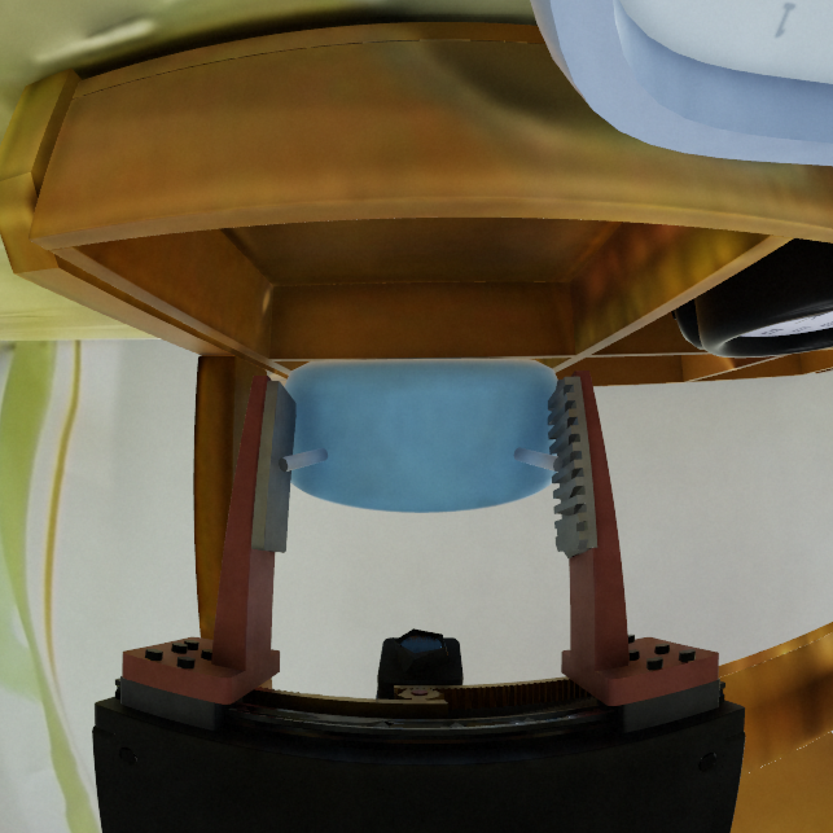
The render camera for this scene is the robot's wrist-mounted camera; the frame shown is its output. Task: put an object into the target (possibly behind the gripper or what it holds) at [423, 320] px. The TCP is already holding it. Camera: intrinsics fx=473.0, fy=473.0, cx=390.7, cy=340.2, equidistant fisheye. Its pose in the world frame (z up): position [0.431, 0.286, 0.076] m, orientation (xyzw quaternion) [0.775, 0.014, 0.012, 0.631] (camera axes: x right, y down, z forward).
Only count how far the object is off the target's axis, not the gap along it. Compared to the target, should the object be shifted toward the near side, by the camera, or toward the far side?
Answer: Toward the near side, 30.1 mm.

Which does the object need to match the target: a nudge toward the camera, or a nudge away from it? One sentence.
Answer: It needs a nudge toward the camera.

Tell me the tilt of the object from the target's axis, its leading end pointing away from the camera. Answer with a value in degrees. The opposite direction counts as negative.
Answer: -7.8

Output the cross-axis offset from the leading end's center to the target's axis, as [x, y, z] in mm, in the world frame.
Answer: [-2.6, 30.0, 0.0]

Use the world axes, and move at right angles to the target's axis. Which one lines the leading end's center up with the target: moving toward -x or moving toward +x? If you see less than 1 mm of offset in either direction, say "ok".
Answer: -x

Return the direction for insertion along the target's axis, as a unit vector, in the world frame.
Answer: [0.00, 0.00, -1.00]

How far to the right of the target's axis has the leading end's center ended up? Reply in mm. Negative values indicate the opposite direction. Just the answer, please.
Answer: -0.5
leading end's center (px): [421, 362]
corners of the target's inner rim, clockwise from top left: [69, 244], [774, 238], [573, 356], [264, 358]
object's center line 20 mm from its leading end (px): [422, 423]
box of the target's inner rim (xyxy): [69, 238, 774, 358]
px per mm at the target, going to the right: 3.8
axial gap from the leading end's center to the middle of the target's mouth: 6.3 mm
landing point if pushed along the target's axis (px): [421, 342]
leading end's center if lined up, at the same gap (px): [423, 343]
